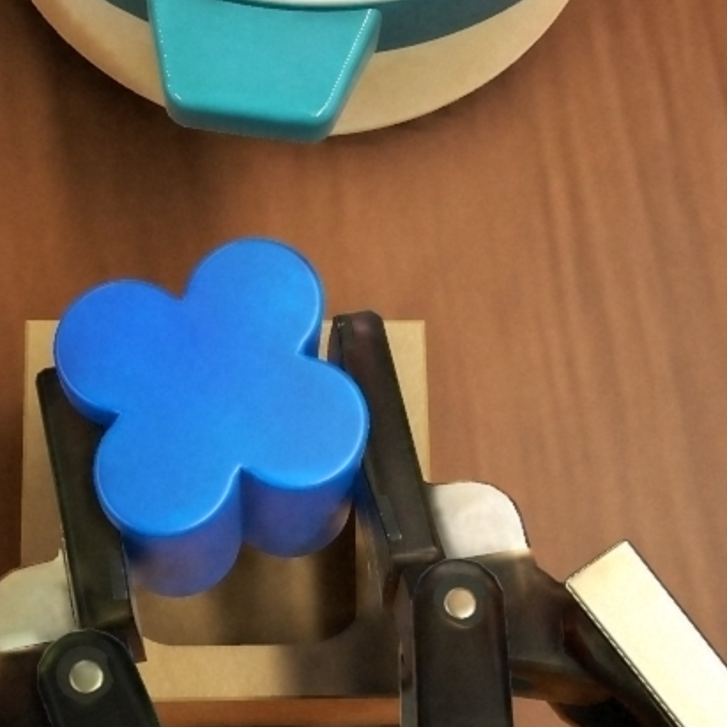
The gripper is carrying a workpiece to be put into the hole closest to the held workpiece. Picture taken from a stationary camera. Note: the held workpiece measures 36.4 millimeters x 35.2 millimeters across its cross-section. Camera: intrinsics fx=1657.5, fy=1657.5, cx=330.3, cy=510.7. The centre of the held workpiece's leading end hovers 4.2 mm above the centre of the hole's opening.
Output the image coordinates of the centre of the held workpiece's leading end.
(216, 467)
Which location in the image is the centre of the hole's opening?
(241, 523)
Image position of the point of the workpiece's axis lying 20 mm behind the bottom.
(214, 428)
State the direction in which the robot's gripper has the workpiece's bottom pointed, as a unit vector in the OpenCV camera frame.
[-0.05, 0.24, 0.97]
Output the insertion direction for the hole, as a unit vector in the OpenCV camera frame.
[-0.06, 0.22, 0.97]
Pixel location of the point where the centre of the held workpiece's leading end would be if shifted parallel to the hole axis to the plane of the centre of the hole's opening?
(216, 474)
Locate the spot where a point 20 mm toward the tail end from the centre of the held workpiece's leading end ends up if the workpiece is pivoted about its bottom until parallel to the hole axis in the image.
(215, 431)
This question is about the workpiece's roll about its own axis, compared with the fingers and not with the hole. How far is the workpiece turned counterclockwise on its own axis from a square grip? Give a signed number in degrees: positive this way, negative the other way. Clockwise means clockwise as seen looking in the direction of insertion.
+8
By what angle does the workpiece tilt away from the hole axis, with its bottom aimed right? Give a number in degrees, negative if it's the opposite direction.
0
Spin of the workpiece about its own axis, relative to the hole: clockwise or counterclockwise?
counterclockwise
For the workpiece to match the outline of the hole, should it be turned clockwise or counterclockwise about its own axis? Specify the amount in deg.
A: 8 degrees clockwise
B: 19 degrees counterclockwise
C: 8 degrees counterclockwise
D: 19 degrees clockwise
D
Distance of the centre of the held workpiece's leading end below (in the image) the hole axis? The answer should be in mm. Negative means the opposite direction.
-7.6
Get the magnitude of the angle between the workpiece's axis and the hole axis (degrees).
1
